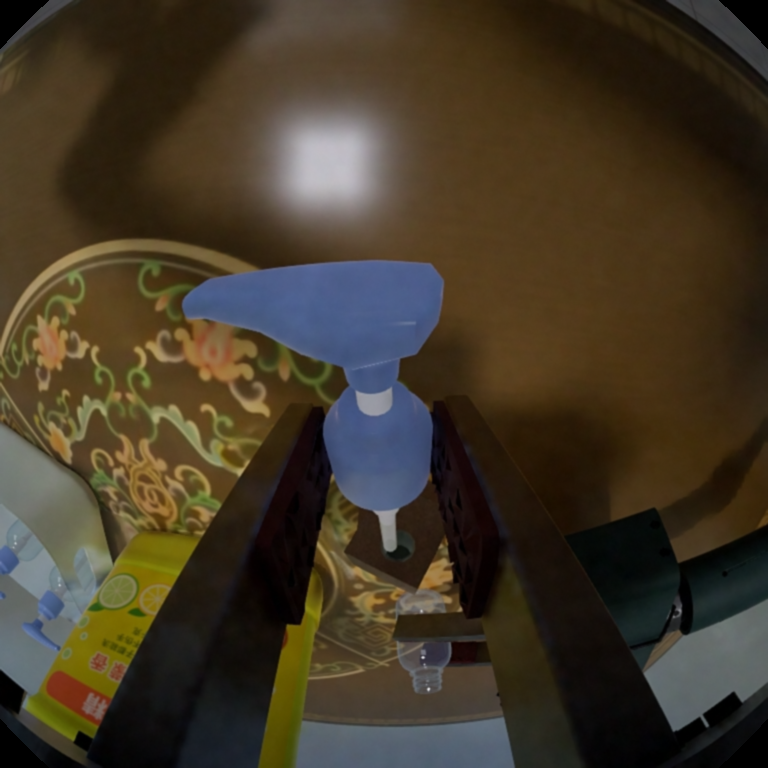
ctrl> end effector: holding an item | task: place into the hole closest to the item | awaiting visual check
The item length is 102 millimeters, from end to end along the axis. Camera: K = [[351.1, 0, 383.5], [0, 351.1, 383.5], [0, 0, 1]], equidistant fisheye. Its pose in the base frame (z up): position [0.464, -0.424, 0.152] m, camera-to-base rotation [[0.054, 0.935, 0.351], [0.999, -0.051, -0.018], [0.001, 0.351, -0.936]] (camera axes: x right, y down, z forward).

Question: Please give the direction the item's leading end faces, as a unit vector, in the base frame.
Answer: [0.90, 0.00, -0.44]
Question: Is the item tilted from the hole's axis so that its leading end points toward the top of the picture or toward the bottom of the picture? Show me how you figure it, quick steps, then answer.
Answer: Leading end at (390, 545)
50 mm back along its center line: (383, 482)
If it were straight, that would be at (383, 499)
The difference has a component of 16.7 px toward the top of the picture
At about 4.04 px/mm, that's 16.7 / 4.04 = 4.1 mm
Its back end leans asin(4.1 / 50) = 5° that way, so its leading end points toward the bottom of the picture
Answer: down
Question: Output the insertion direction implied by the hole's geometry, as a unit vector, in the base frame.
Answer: [0.86, 0.00, -0.51]
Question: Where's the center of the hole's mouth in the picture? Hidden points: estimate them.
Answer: (397, 545)
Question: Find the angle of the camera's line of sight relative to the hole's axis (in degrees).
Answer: 12°
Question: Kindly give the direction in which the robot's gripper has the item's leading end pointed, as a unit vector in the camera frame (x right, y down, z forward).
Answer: [0.05, 0.68, 0.73]
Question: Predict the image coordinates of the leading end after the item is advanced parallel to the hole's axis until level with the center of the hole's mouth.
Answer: (390, 545)
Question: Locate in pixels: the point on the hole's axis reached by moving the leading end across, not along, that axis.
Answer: (397, 545)
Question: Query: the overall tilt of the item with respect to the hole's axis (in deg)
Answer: 5°
